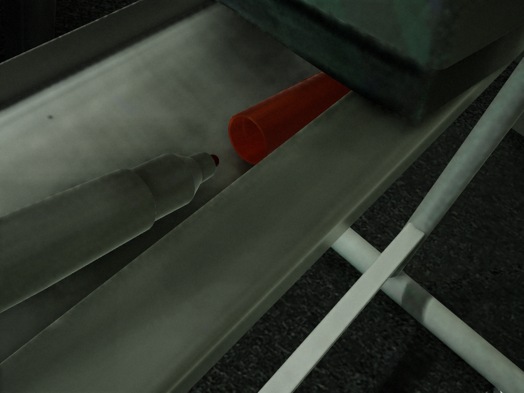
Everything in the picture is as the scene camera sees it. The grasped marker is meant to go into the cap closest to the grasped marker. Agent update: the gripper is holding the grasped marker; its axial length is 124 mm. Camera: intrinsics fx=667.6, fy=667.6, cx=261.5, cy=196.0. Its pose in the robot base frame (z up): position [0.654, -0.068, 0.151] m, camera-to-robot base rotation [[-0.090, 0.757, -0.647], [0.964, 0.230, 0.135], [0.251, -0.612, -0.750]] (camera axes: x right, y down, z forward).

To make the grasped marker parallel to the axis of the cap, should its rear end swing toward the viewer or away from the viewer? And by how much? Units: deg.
8° away
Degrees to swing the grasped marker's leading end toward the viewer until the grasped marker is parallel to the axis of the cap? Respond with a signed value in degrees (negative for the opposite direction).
8
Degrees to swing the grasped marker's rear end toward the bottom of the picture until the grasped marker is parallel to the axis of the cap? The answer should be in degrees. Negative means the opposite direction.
2
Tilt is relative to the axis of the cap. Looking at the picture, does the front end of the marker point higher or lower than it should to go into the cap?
lower
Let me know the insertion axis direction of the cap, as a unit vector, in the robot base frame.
[-0.77, 0.64, -0.01]
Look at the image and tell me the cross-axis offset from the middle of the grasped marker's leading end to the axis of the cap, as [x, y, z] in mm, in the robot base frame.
[-1.9, -2.4, -4.3]
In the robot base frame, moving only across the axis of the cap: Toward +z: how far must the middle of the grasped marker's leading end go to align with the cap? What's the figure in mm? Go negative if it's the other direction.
-4.3
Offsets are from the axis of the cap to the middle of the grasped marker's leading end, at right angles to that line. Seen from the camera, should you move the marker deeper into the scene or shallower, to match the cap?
Deeper
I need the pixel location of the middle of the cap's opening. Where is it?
[247, 139]
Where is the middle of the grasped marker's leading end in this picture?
[216, 159]
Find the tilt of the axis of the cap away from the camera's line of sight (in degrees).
52
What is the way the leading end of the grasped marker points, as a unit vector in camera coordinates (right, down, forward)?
[0.61, -0.36, 0.70]
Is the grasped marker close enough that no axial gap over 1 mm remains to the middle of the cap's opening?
No
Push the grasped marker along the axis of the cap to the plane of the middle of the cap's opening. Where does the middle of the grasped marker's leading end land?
[258, 136]
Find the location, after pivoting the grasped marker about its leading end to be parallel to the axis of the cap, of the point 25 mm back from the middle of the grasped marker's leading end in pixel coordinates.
[143, 199]
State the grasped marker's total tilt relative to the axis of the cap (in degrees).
8
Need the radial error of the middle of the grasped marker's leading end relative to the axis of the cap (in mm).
5.3
